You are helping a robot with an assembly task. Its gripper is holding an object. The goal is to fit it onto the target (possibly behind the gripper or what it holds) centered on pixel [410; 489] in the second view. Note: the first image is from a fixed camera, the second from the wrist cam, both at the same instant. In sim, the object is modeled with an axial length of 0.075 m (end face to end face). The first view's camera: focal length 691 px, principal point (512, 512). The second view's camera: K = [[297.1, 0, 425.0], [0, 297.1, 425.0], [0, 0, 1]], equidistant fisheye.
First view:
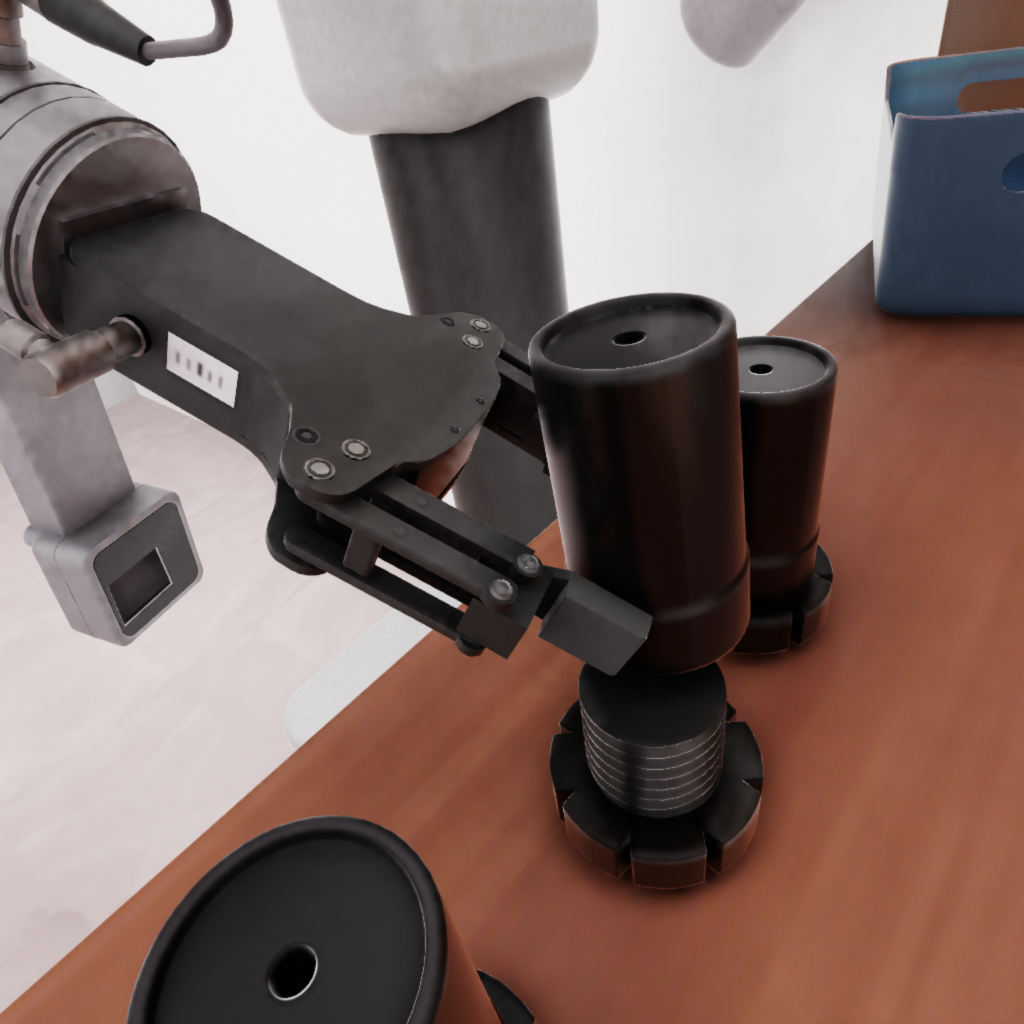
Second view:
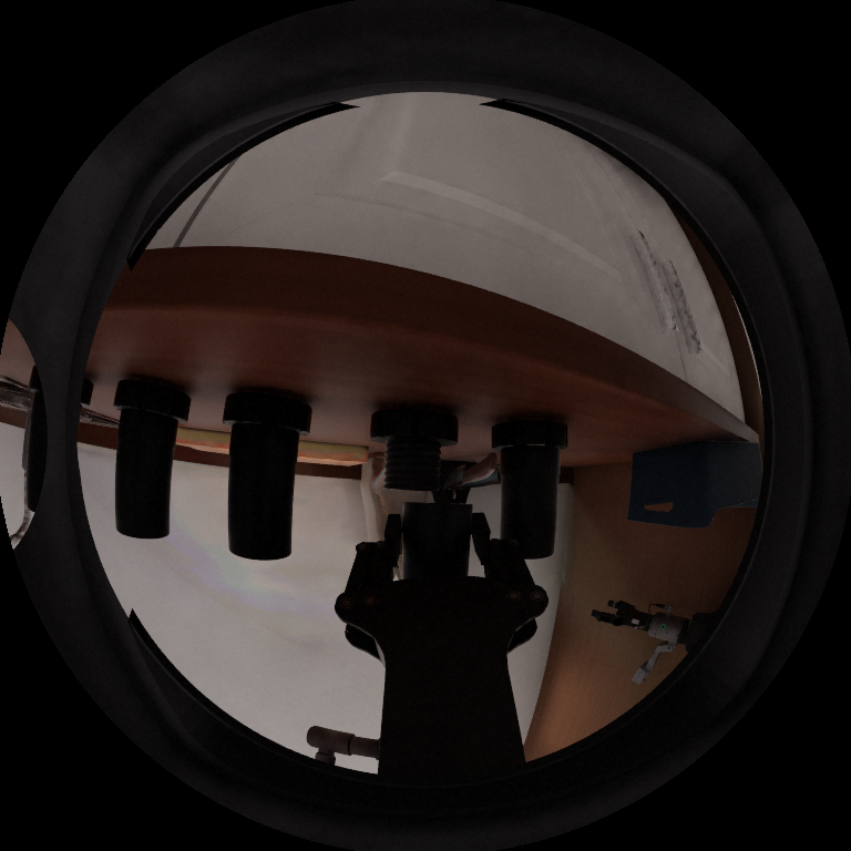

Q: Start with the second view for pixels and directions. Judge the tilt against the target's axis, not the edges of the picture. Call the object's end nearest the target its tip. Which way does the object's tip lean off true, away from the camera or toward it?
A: Away
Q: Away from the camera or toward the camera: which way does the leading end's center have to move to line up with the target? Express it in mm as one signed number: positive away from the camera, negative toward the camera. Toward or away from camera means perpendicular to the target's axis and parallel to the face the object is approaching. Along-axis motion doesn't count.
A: +1
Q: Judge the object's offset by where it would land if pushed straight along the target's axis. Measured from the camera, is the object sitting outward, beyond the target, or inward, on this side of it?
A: Inward
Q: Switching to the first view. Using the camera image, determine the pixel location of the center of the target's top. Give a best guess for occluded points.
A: (650, 683)
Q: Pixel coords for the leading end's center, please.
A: (660, 609)
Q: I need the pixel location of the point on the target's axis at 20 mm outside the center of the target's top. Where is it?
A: (648, 625)
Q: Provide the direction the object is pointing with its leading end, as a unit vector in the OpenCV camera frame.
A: [0.20, 0.80, 0.56]
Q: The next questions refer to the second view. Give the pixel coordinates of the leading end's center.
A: (437, 503)
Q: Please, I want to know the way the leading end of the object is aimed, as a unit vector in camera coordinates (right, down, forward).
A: [0.04, -0.97, 0.25]
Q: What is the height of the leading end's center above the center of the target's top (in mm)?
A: 8 mm
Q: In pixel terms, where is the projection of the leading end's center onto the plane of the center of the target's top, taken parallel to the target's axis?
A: (438, 490)
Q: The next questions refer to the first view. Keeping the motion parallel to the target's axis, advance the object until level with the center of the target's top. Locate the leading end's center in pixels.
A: (660, 631)
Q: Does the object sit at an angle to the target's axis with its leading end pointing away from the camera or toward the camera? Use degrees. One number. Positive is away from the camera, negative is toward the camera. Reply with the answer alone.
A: -1
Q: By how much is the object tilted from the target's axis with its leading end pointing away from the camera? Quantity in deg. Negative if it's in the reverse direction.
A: -1
